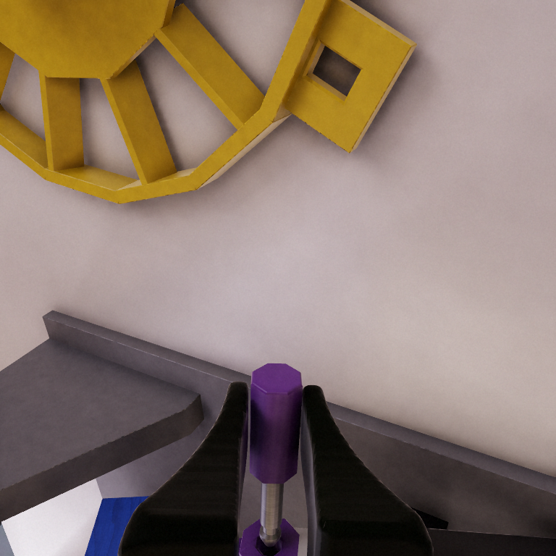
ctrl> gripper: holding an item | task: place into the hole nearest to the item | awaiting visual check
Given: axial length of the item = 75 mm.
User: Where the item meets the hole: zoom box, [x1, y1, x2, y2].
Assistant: [210, 456, 310, 556]
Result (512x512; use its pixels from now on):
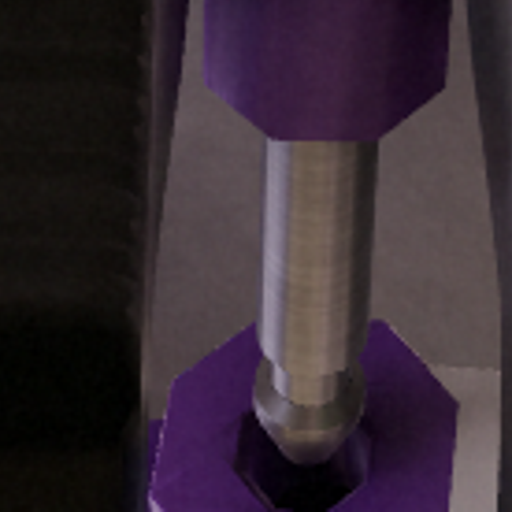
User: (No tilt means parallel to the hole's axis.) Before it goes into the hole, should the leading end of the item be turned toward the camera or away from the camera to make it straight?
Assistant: away
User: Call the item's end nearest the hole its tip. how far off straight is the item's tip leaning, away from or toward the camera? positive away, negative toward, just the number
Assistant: -2°
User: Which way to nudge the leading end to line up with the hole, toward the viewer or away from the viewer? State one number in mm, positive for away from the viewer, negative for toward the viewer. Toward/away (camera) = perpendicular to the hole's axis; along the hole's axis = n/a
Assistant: 0
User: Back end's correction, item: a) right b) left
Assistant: b
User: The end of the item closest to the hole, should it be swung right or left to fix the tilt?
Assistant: It should be swung right.
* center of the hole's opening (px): x=307, y=449
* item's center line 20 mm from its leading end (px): x=315, y=245
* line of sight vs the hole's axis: 35°
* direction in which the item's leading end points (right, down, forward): [-0.04, 0.90, 0.43]
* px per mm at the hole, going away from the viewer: 12.6
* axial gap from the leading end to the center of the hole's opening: 1 mm
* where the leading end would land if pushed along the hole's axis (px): x=308, y=451
